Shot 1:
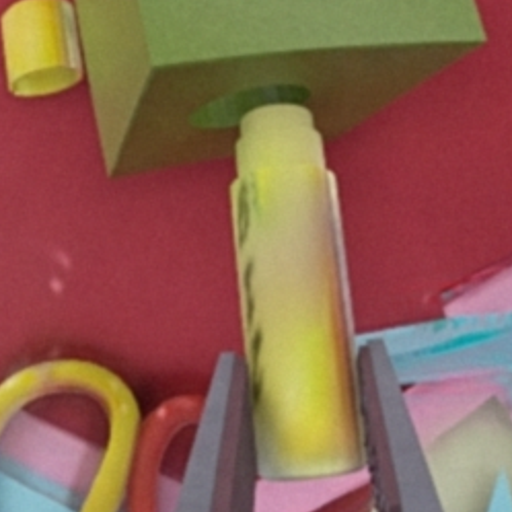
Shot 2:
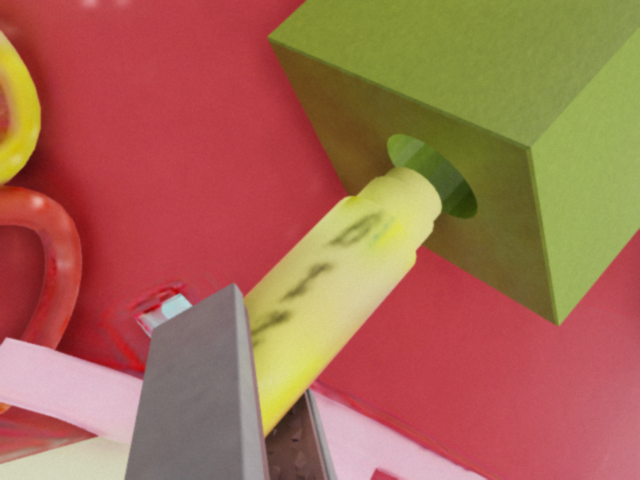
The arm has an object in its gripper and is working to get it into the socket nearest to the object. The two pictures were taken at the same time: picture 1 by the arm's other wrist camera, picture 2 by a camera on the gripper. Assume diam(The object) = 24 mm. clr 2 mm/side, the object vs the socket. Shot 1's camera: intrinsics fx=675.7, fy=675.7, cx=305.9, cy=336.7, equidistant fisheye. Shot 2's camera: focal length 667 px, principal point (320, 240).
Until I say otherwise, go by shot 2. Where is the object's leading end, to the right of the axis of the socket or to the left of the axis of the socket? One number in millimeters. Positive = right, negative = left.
-0.4

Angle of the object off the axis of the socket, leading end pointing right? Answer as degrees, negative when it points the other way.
0

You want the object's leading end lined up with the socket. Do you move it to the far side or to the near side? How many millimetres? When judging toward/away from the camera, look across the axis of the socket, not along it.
10.3 mm to the near side

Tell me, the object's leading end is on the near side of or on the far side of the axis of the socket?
Far side

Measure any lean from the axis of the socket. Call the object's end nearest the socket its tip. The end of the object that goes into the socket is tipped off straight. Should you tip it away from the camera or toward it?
toward

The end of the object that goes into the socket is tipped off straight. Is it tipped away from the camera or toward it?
away
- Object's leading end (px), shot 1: (276, 120)
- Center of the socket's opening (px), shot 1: (250, 107)
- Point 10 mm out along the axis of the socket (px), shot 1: (260, 149)
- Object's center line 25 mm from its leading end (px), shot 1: (286, 219)
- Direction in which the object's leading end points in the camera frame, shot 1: [-0.11, -0.99, 0.13]
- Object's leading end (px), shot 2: (413, 193)
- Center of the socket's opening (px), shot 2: (430, 177)
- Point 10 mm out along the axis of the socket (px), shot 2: (404, 206)
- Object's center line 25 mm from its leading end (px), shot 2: (354, 257)
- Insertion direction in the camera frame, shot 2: [0.68, -0.71, 0.21]
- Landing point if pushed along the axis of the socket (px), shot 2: (419, 187)
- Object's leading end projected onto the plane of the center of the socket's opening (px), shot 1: (273, 111)

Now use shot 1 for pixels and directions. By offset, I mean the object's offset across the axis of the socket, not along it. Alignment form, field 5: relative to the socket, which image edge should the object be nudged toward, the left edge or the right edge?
Left edge

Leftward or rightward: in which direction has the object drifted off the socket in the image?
Rightward
